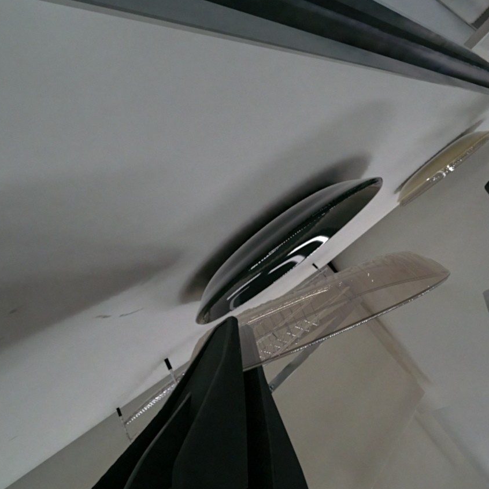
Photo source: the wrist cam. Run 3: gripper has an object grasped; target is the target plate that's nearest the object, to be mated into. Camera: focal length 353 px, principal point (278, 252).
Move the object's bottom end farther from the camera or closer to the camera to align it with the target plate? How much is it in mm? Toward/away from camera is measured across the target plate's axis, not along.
Unclear from this view: somewhere between 14.0 mm farther and 39.0 mm farther. I'd look again from closer, or from another side.

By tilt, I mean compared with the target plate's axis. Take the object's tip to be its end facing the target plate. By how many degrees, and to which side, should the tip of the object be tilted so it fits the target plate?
15° to the left

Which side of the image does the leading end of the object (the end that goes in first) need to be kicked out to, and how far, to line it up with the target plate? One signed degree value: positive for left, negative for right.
15°

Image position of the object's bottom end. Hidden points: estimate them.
(298, 289)

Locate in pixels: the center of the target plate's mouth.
(292, 256)

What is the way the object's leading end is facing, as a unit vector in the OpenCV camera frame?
[-0.38, -0.91, 0.14]

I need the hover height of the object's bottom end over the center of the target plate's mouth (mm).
21.1

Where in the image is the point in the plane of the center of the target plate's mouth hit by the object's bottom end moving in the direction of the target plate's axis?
(277, 261)
